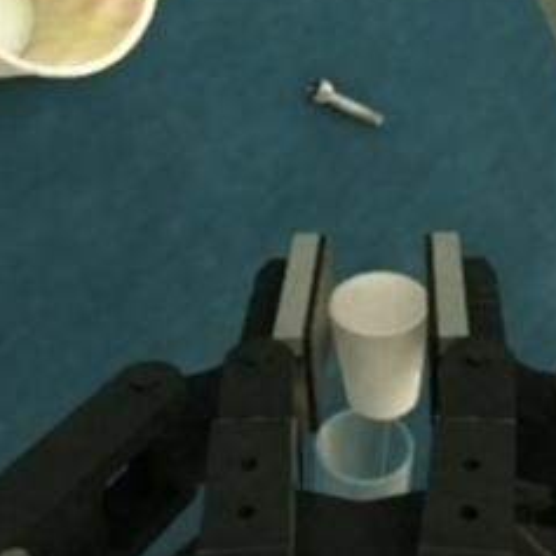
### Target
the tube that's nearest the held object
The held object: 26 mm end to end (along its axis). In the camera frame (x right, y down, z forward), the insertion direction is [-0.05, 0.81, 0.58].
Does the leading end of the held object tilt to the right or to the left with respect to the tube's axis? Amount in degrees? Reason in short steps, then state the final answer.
Leading end at (382, 396)
20 mm back along its center line: (379, 325)
If it were straight, that would be at (388, 328)
The difference has a component of 9.0 px to the left
At about 4.84 px/mm, that's 9.0 / 4.84 = 1.9 mm
Its tail end leans asin(1.9 / 20) = 5° that way, so its leading end points to the right
Answer: 5 deg right

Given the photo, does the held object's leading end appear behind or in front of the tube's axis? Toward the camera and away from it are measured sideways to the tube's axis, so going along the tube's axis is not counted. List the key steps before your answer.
Leading end at (382, 396), tube at (364, 443)
Gap along the axis ≈ 5.8 mm
Pushed straight in, it lands at (380, 414)
Its miss has a component of 30.0 px away from the viewer
Scale that way ≈ 3.49 px/mm
Offset = 30.0 / 3.49 = 8.6 mm
Answer: behind

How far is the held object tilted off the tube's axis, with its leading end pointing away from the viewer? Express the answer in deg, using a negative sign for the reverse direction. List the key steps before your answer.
Leading end at (382, 396)
20 mm back along its center line: (379, 325)
If it were straight, that would be at (388, 328)
The difference has a component of 2.8 px away from the viewer
At about 3.28 px/mm, that's 2.8 / 3.28 = 0.9 mm
Its tail end leans asin(0.9 / 20) = 3° that way, so its leading end points toward the viewer
Answer: -3
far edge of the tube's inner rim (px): (367, 410)
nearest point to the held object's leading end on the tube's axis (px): (366, 424)
